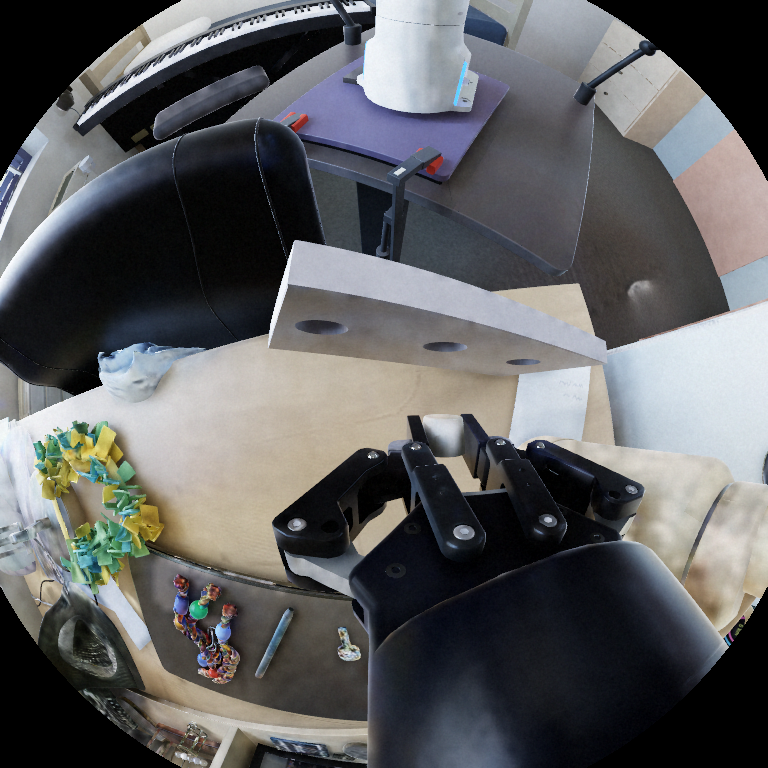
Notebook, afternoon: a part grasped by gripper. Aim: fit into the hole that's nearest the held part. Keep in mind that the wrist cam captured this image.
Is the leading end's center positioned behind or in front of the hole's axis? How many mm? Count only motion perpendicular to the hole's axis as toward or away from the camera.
Unclear from this view: somewhere between 2.0 mm in front and 9.0 mm behind. I'd look again from closer, or from another side.
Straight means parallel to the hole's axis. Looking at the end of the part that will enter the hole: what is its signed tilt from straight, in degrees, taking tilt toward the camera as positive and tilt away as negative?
6°
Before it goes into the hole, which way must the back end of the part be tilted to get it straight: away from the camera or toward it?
The back end must be tilted 6° toward the camera.
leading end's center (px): [443, 416]
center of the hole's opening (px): [445, 347]
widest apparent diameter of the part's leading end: 39 px
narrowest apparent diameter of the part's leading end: 5 px
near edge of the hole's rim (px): [445, 341]
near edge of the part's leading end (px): [443, 418]
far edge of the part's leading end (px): [443, 413]
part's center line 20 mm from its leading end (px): [441, 451]
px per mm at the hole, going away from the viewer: 0.4
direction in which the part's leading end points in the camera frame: [0.01, -1.00, -0.01]
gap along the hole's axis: 38.6 mm
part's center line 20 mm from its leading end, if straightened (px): [441, 452]
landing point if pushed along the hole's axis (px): [444, 347]
